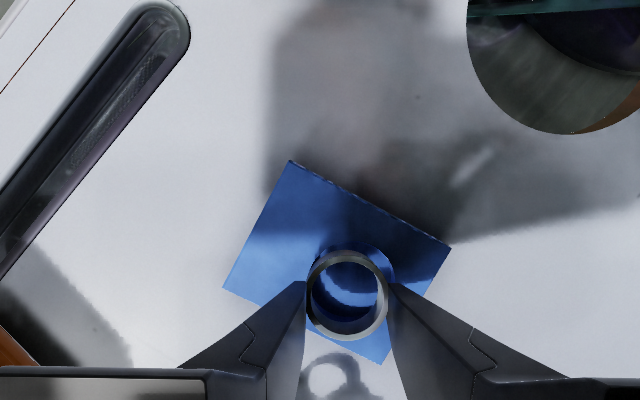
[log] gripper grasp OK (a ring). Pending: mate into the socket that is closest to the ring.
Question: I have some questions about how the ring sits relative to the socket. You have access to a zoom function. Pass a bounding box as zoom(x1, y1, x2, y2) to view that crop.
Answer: zoom(270, 190, 480, 400)
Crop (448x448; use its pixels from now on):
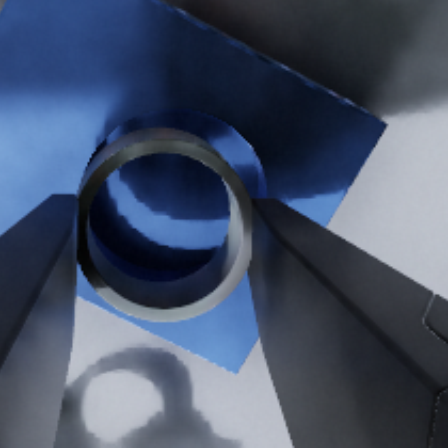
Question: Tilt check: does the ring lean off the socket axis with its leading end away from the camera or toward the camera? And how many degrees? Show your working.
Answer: Leading end at [159, 211]
10 mm back along its center line: [164, 230]
If it were straight, that would be at [166, 238]
The difference has a component of 8.4 px toward the camera
At about 6.41 px/mm, that's 8.4 / 6.41 = 1.3 mm
Its rear end leans asin(1.3 / 10) = 7° that way, so its leading end points away from the camera
Answer: away, 7 deg
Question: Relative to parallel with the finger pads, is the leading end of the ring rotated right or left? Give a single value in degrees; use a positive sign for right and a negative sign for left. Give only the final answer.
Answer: 0
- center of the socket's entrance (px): [173, 200]
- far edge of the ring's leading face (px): [181, 291]
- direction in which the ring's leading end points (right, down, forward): [0.00, -0.01, 1.00]
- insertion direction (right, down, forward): [-0.03, -0.14, 0.99]
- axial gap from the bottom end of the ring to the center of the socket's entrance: 3.0 mm
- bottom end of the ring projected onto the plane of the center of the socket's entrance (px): [157, 203]
